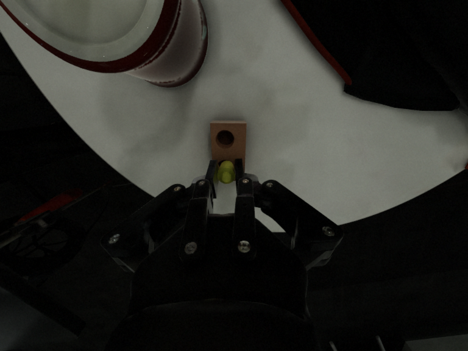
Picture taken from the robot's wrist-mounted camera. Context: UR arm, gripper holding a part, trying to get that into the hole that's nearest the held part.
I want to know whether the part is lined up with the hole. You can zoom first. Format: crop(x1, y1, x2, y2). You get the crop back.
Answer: crop(180, 120, 280, 220)
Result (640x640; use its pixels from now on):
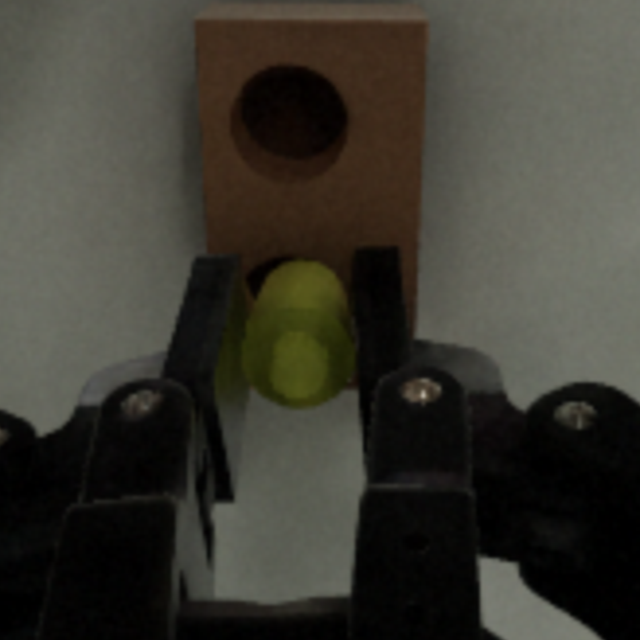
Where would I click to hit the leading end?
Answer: (303, 299)
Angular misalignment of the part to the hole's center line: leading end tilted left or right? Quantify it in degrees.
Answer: left, 0.6°
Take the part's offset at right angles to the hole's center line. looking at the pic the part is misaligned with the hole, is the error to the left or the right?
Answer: to the right
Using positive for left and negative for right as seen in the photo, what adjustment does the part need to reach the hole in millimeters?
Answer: +1.8 mm
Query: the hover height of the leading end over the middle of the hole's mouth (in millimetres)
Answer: 2.5 mm
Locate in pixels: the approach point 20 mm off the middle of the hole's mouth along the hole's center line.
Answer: (285, 354)
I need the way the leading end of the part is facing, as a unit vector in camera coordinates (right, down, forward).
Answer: [-0.01, -0.44, 0.90]
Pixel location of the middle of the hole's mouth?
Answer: (292, 307)
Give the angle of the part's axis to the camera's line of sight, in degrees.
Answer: 23.1°
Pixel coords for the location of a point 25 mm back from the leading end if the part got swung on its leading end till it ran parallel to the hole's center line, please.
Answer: (296, 360)
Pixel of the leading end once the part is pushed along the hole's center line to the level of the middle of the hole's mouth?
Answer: (303, 294)
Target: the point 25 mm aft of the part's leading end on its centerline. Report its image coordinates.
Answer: (297, 362)
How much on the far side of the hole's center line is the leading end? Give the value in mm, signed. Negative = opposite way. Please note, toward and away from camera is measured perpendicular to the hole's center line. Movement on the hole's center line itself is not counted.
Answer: -2.9
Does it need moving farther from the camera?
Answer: Yes.
